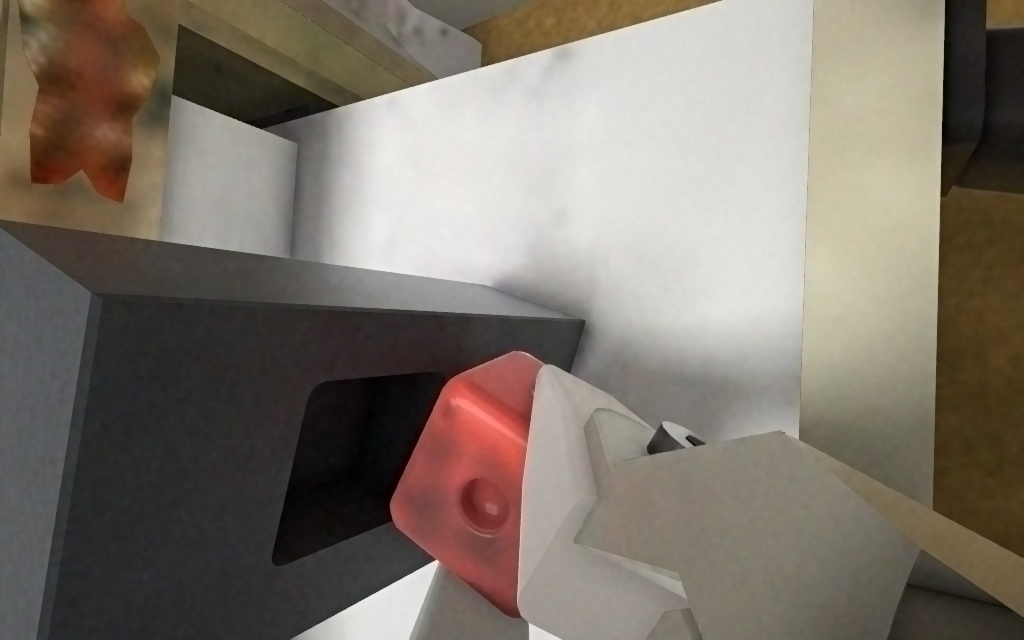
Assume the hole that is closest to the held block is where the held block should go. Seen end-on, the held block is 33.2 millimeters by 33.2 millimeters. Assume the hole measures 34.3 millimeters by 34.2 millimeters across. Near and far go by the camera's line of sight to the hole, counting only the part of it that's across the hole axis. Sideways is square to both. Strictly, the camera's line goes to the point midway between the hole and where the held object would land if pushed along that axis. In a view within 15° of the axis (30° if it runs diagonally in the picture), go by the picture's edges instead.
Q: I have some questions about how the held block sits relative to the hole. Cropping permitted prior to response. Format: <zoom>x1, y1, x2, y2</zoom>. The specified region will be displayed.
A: <zoom>60, 130, 570, 640</zoom>
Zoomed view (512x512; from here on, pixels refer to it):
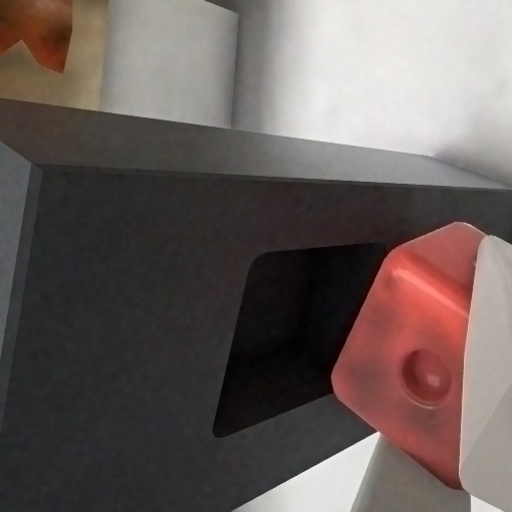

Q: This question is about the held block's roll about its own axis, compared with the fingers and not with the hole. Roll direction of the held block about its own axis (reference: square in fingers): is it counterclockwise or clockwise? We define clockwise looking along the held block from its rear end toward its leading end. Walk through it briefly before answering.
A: Across its leading end, its midline runs from (366, 354) to (427, 228)
Square in the fingers, that would run from (361, 357) to (431, 227)
So it's rolled about 7° counterclockwise
So: counterclockwise

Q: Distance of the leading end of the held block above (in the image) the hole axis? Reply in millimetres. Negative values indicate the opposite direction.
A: 14.3

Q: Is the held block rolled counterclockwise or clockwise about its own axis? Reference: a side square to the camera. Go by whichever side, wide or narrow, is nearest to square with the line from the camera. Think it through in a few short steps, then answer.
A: Across its leading end, its midline runs from (366, 354) to (427, 228)
Square to the camera, that would run from (348, 362) to (440, 230)
So it's rolled about 30° counterclockwise
So: counterclockwise

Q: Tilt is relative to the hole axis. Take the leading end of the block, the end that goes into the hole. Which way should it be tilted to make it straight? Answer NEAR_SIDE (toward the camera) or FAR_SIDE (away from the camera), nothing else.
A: FAR_SIDE

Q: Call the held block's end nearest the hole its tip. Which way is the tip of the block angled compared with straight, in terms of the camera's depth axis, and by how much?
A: Toward the camera, 16°

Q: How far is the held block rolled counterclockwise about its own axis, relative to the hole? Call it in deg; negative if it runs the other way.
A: 3

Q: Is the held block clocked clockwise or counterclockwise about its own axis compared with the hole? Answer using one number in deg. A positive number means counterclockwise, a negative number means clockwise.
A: 3

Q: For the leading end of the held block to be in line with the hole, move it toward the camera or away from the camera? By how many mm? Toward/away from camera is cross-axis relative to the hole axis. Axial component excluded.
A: toward, 9.4 mm

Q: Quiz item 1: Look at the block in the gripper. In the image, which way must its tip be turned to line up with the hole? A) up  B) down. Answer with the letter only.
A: B

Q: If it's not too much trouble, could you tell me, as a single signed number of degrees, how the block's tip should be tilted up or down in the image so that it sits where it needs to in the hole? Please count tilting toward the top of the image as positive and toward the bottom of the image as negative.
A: -5°
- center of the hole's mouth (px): (310, 330)
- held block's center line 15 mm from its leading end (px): (455, 336)
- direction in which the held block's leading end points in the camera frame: [-0.82, -0.50, 0.29]
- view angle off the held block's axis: 74°
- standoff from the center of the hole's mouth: 6.4 mm
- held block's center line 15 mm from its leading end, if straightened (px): (453, 325)
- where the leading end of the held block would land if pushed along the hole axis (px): (373, 282)
